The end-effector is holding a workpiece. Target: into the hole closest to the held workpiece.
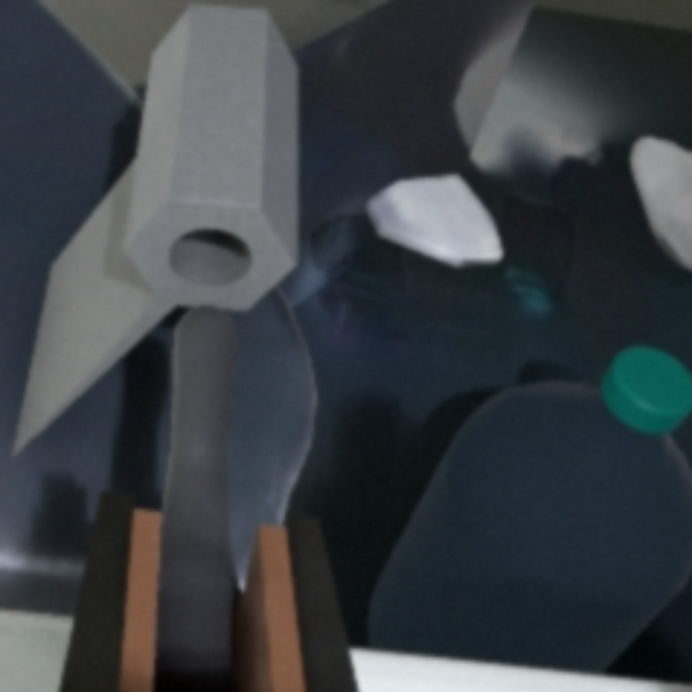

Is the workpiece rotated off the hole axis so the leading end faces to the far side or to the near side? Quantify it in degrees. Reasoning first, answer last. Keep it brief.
Leading end at (207, 317)
50 mm back along its center line: (189, 610)
If it were straight, that would be at (184, 637)
The difference has a component of 24.6 px to the near side
At about 4.0 px/mm, that's 24.6 / 4.0 = 6.2 mm
Its rear end leans asin(6.2 / 50) = 7° that way, so its leading end points to the far side
Answer: 7° to the far side

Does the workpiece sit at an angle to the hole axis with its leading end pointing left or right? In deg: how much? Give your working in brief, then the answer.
Leading end at (207, 317)
50 mm back along its center line: (189, 610)
If it were straight, that would be at (184, 637)
The difference has a component of 3.8 px right
At about 8.61 px/mm, that's 3.8 / 8.61 = 0.4 mm
Its rear end leans asin(0.4 / 50) = 0° that way
Answer: 0°
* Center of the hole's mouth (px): (210, 258)
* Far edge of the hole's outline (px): (208, 286)
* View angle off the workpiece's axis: 42°
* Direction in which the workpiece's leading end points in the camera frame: [0.03, -0.62, 0.78]
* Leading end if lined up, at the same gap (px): (206, 317)
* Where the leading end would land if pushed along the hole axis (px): (211, 258)
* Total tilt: 7°
